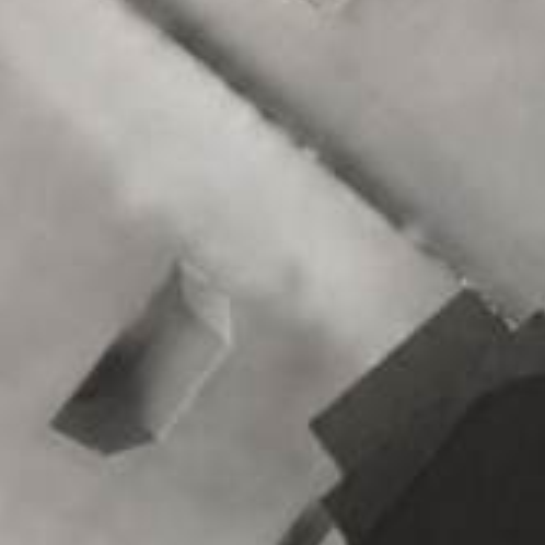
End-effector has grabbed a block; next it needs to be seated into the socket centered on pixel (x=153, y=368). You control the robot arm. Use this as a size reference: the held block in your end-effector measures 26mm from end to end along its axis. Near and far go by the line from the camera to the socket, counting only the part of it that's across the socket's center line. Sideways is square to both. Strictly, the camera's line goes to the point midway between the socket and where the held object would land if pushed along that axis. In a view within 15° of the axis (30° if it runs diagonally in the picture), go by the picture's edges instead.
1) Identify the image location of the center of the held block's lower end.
(414, 384)
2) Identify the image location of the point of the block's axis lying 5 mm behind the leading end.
(441, 416)
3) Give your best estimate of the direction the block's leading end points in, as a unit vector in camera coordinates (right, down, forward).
[-0.43, -0.47, 0.77]
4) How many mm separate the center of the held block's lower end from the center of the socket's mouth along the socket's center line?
28 mm
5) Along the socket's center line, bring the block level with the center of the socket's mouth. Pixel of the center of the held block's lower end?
(261, 266)
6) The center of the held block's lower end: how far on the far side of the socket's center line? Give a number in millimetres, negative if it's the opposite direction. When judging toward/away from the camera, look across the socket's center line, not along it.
1
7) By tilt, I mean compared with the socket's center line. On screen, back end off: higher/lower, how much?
Lower, 8°
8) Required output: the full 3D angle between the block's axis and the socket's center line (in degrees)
8°
